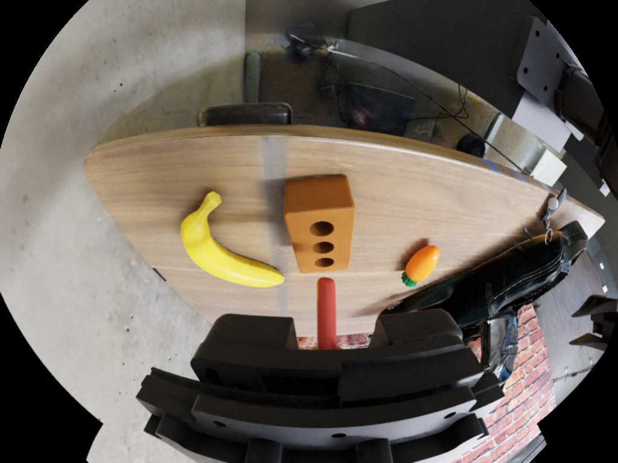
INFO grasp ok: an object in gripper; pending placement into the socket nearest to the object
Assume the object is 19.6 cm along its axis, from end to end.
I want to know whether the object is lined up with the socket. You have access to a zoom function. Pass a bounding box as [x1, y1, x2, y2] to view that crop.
[250, 170, 430, 350]
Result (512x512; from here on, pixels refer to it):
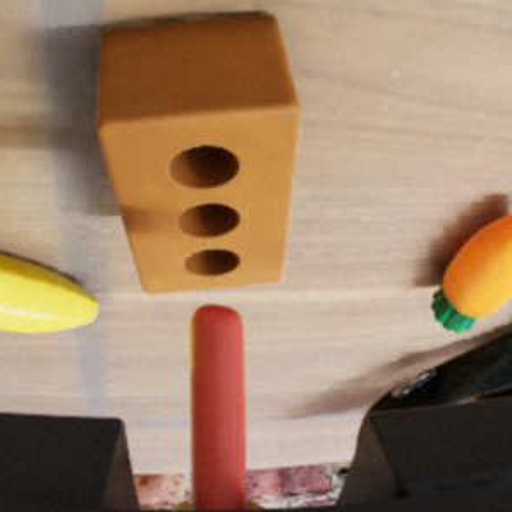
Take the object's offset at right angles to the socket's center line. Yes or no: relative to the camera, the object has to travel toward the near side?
No
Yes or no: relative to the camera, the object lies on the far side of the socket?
No
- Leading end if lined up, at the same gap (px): [216, 315]
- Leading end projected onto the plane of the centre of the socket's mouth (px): [207, 213]
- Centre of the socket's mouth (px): [208, 221]
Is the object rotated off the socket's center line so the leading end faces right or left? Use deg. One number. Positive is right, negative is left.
8
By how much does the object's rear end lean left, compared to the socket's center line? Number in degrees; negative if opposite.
8
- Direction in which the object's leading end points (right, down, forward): [0.09, -0.78, 0.62]
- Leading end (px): [216, 308]
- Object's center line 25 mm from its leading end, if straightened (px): [223, 391]
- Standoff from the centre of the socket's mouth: 33 mm
